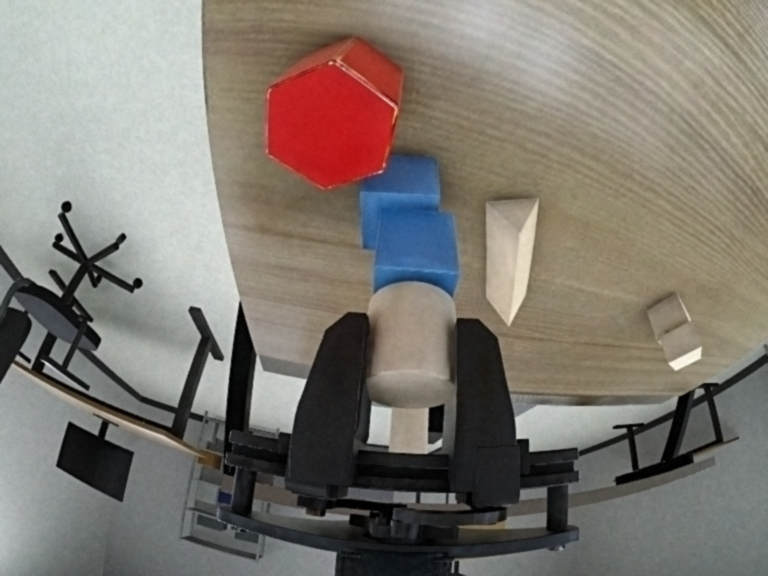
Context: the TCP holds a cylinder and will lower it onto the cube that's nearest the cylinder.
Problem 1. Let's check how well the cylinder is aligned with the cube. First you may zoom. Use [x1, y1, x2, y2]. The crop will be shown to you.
[320, 250, 520, 450]
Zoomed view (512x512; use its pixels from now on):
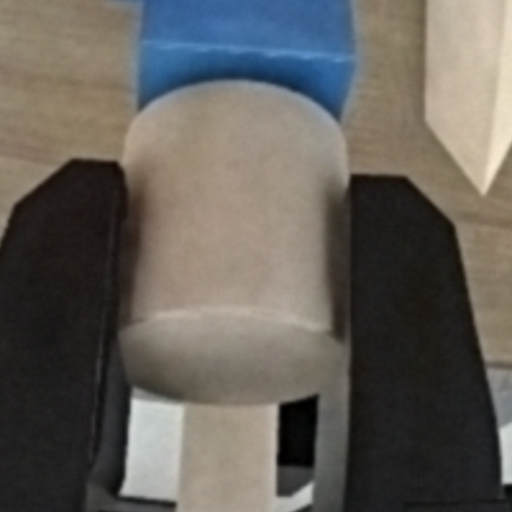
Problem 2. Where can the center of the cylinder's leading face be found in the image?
[235, 149]
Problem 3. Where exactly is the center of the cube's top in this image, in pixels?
[238, 121]
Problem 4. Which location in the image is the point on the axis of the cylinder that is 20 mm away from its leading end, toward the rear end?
[230, 283]
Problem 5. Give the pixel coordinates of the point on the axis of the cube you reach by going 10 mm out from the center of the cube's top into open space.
[236, 185]
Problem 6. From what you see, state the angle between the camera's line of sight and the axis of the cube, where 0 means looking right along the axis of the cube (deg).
54
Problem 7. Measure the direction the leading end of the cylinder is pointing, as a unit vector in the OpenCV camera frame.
[0.08, -0.77, 0.64]
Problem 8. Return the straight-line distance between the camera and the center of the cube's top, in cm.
11.3 cm
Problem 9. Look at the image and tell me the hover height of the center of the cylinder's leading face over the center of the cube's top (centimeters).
0.31
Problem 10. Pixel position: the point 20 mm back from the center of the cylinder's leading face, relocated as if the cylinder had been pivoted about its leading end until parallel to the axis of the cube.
[230, 286]
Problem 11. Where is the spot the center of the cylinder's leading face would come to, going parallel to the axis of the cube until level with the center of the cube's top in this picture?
[236, 130]
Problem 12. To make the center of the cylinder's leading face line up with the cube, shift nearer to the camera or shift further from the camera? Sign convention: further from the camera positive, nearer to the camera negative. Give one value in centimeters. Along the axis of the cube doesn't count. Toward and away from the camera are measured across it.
-0.20
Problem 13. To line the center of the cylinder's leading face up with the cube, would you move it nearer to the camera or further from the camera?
nearer
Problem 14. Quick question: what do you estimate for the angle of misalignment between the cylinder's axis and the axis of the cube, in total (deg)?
2
